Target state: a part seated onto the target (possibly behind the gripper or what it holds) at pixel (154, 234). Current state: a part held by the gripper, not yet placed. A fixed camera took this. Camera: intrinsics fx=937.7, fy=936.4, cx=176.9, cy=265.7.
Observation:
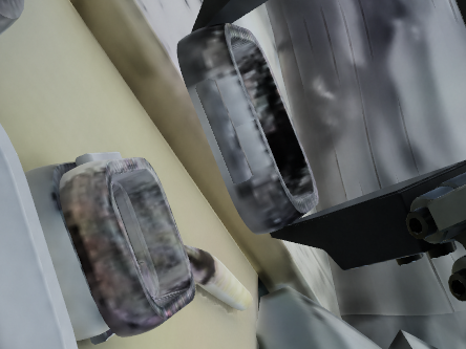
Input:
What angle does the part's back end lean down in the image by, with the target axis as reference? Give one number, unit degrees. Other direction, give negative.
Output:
-2.1
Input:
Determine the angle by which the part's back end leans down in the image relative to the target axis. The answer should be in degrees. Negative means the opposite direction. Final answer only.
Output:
-2.1
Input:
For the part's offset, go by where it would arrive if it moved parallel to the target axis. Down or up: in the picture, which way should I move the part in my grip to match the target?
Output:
down
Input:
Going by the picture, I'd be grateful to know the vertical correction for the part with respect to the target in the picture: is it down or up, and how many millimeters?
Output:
Down, 16.0 mm
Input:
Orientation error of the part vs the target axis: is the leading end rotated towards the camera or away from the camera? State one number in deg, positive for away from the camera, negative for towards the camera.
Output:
3.9
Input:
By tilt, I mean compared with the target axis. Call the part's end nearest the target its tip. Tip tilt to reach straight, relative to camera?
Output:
3.9° toward the camera.
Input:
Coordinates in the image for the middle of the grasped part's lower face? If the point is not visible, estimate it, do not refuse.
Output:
x=231, y=136
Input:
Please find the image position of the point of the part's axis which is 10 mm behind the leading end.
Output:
x=268, y=120
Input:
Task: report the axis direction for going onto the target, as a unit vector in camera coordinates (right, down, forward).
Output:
[-0.91, 0.32, 0.28]
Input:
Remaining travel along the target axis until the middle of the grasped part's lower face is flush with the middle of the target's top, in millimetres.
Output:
26.6 mm
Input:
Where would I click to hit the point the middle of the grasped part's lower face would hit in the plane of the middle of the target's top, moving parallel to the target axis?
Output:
x=133, y=173
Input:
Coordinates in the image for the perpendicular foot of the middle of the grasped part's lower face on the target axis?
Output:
x=252, y=198
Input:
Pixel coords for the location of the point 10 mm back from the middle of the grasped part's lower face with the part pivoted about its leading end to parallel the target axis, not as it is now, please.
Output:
x=269, y=121
